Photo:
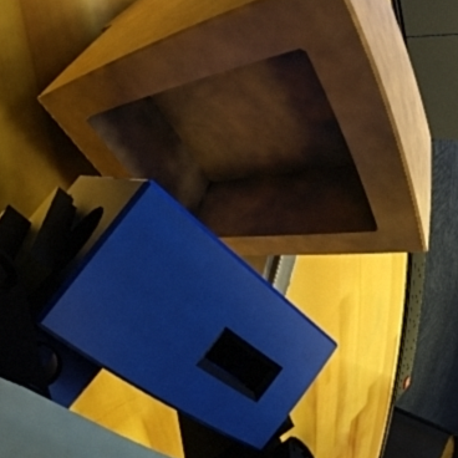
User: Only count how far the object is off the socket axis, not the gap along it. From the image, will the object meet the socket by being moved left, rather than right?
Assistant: No
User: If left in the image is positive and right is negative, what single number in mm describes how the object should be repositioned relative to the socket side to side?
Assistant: -0.6 mm
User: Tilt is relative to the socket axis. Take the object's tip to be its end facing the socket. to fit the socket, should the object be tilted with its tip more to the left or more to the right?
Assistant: left
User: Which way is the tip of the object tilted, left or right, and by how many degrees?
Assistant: Right, 11 degrees
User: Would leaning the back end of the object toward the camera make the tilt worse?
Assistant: No
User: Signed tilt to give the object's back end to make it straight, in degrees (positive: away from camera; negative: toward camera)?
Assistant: -21°
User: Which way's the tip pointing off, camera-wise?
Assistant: Toward the camera.
